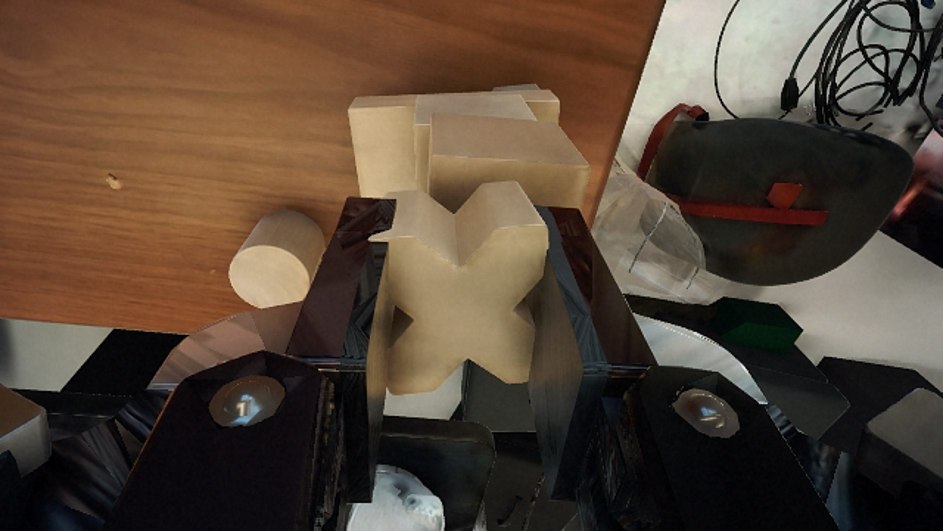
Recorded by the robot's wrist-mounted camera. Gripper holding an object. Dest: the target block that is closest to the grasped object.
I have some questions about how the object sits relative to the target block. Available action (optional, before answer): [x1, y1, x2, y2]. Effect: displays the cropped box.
[150, 0, 670, 520]
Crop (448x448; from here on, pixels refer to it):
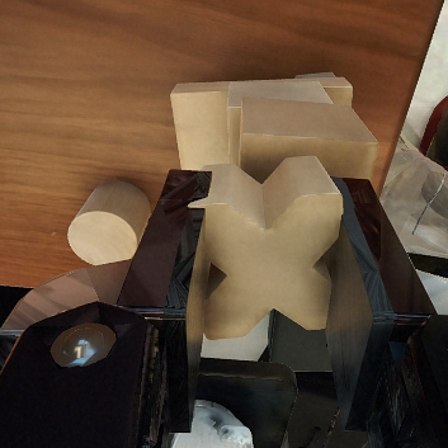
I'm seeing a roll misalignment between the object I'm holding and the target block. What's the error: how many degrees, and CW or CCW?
9° CCW
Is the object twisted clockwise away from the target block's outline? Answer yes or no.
No
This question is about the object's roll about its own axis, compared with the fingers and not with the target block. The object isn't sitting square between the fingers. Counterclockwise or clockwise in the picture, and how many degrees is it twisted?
Counterclockwise, 9°
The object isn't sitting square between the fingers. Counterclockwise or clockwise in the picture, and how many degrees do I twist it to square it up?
Clockwise, 9°
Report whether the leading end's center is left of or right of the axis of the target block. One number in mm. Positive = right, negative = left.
-8.9
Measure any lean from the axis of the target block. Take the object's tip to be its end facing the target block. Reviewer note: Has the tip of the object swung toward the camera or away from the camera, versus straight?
The tip has swung 9° away from the camera.
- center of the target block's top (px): [303, 200]
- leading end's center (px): [264, 215]
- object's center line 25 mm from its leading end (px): [269, 271]
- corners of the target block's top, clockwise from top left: [240, 132], [381, 142], [355, 256], [234, 251]
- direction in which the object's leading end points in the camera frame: [-0.06, -0.38, 0.92]
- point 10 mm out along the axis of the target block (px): [309, 223]
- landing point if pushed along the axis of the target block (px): [263, 203]
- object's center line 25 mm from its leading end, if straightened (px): [271, 292]
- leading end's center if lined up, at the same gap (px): [306, 211]
